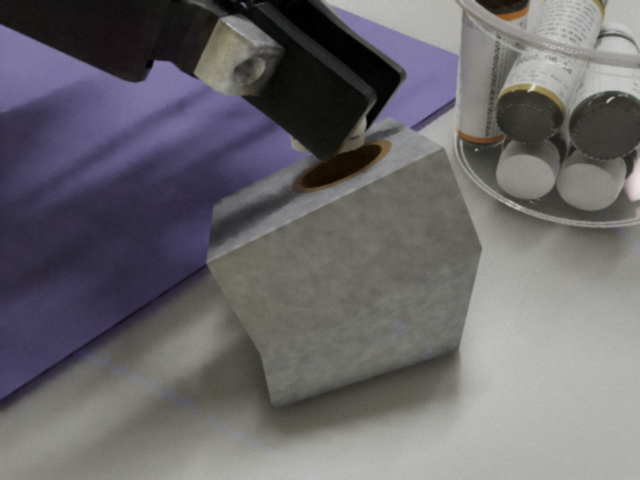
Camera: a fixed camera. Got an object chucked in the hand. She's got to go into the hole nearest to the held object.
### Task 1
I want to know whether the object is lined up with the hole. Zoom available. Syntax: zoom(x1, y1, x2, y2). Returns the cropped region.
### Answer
zoom(260, 120, 420, 280)
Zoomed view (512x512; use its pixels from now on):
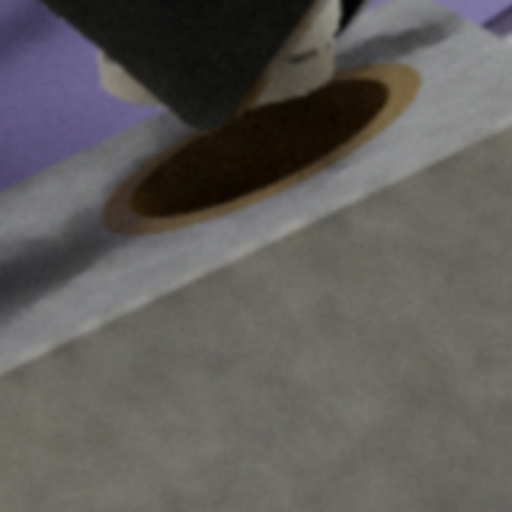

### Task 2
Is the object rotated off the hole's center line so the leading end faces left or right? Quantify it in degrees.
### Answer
21 degrees left

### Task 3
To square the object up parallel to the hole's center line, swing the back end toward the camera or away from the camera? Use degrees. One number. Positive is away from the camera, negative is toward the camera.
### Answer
3

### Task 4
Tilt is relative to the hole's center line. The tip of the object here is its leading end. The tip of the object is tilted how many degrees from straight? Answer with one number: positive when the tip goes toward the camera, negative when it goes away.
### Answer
-3°

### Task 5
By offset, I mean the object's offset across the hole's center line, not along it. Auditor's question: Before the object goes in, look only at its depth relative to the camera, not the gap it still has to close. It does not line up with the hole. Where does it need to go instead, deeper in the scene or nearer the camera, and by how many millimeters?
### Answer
Nearer the camera, 6.7 mm

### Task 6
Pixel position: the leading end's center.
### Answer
[217, 76]

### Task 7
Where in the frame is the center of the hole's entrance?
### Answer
[258, 146]

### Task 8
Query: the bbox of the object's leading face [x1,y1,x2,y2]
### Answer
[101, 46, 332, 110]

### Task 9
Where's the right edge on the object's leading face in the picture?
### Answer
[332, 67]

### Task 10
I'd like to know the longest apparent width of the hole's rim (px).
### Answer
284

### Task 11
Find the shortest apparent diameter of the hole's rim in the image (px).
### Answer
76

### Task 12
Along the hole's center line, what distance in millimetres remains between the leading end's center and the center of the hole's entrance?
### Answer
5.5 mm

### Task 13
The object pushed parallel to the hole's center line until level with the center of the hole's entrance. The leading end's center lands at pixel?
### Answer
[242, 131]

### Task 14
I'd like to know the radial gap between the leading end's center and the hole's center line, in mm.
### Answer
6.7
